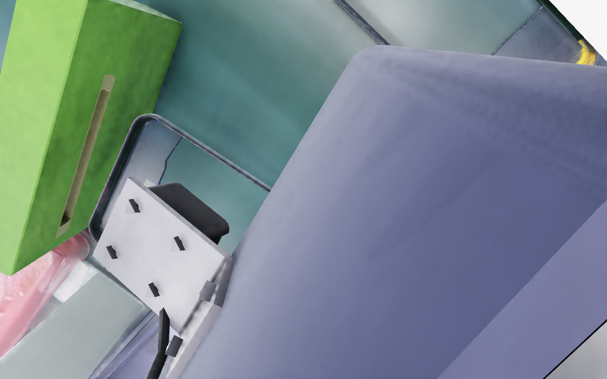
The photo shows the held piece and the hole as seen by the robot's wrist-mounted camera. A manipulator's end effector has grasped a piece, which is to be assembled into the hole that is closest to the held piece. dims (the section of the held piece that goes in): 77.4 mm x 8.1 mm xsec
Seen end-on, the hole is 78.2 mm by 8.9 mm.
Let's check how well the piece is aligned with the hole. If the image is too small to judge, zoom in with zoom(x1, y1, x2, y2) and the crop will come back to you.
zoom(0, 20, 340, 360)
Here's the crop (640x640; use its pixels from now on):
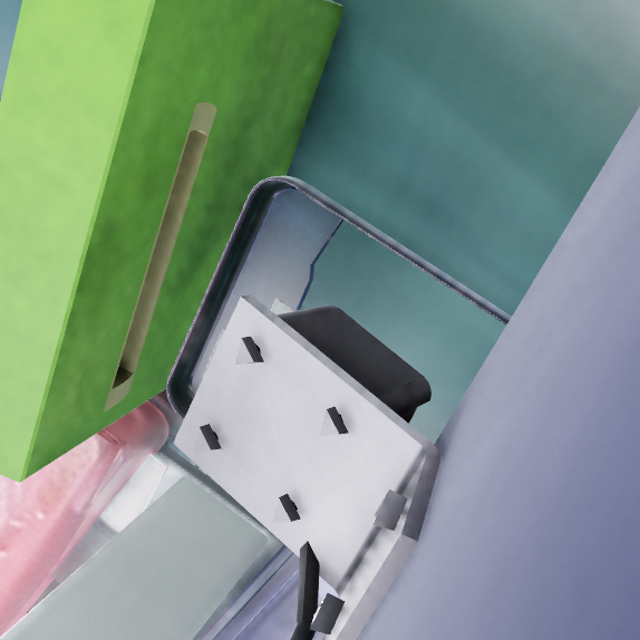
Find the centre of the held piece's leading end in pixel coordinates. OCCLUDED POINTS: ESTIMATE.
[214, 287]
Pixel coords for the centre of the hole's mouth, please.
[158, 264]
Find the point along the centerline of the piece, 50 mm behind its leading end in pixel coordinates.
[370, 389]
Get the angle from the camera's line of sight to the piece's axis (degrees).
66 degrees
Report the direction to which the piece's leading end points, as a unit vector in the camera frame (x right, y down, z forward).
[-0.84, -0.54, 0.02]
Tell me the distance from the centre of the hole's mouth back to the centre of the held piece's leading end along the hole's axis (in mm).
17.2 mm
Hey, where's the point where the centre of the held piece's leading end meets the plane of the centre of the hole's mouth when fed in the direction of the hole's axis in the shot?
[154, 259]
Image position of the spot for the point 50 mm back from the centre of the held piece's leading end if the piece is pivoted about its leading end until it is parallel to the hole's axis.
[386, 367]
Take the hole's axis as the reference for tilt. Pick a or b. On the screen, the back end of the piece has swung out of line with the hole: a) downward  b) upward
a
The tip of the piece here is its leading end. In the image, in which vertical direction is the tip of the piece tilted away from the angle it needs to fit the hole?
Up
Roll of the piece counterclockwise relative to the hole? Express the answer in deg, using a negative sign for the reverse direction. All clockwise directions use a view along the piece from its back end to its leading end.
1
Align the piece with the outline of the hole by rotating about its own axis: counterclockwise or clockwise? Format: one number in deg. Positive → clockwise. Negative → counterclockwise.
1
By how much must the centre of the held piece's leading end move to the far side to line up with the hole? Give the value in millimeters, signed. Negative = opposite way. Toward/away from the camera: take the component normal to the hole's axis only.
3.8
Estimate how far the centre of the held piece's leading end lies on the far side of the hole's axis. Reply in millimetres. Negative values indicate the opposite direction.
-3.8
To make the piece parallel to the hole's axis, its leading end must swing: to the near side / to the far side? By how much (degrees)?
Near side, 4 degrees
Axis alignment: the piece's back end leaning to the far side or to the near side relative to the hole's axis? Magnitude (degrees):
Near side, 4 degrees
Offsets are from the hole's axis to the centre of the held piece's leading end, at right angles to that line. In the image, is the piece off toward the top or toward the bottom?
Top
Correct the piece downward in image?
Yes
